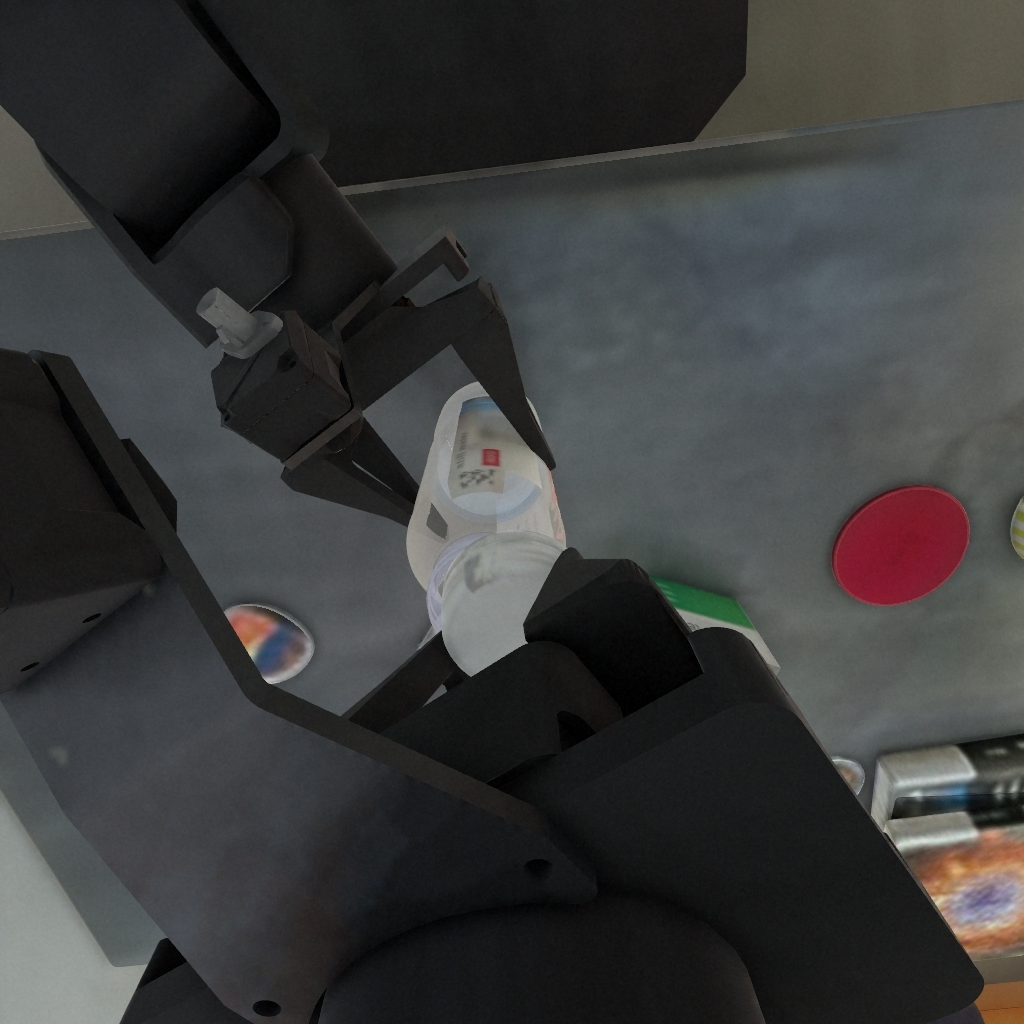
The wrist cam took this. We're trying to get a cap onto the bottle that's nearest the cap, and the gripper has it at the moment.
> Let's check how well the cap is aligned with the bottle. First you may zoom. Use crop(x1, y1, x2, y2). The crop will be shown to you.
crop(350, 400, 660, 710)
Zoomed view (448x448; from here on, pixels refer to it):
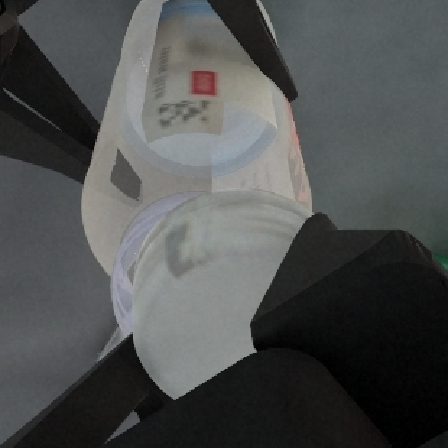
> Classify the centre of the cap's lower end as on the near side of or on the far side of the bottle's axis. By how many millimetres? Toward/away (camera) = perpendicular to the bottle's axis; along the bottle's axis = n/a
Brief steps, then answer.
Leading end at (238, 278), bottle at (196, 303)
Gap along the axis ≈ 4.0 mm
Pushed straight on, it lands at (238, 267)
Its miss has a component of 34.5 px to the near side
Scale that way ≈ 4.12 px/mm
Offset = 34.5 / 4.12 = 8.4 mm
Final answer: 8.4 mm to the near side
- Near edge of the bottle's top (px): (193, 229)
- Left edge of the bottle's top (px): (112, 305)
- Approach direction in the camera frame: [-0.03, -0.41, 0.91]
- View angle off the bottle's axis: 33 degrees
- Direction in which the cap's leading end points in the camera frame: [-0.02, -0.41, 0.91]
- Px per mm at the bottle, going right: 4.8
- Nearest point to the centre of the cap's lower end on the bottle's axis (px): (195, 314)
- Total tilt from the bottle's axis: 0 degrees
